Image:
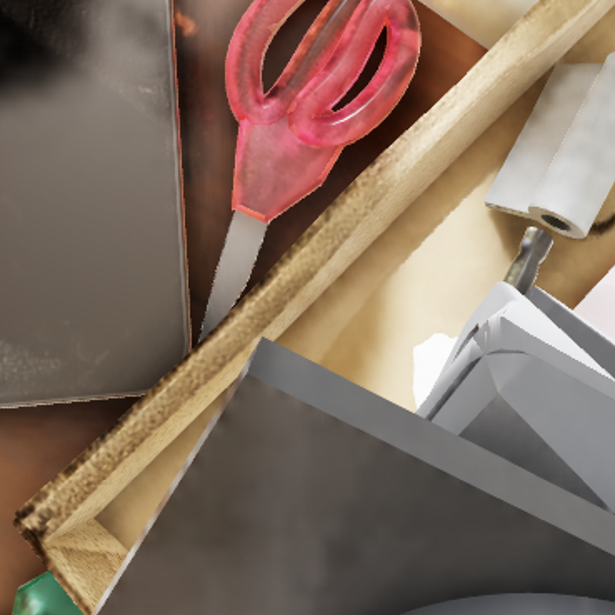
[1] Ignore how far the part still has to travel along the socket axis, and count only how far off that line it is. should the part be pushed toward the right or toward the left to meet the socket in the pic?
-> toward the right
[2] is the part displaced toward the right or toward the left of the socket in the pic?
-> toward the left
